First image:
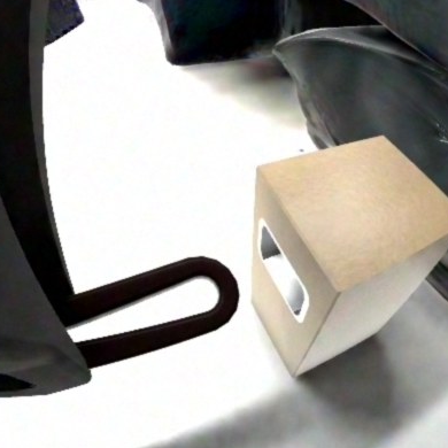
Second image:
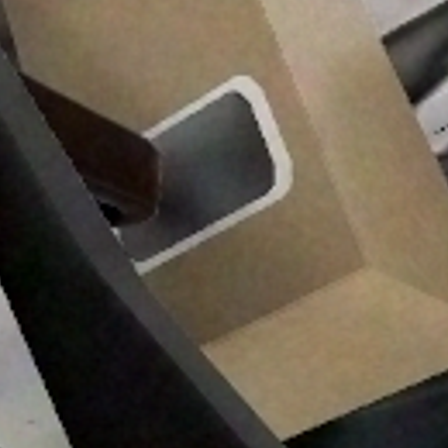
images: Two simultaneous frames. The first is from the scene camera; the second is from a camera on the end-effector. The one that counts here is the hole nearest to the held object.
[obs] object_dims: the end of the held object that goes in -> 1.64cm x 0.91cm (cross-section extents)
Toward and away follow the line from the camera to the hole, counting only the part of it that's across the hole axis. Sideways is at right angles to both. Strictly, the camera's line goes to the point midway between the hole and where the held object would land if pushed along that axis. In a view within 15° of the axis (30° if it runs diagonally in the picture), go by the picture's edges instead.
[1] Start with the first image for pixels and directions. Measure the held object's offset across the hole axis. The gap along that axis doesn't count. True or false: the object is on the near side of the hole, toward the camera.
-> True
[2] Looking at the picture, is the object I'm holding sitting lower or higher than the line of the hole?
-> higher
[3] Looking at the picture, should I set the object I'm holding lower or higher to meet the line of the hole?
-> lower
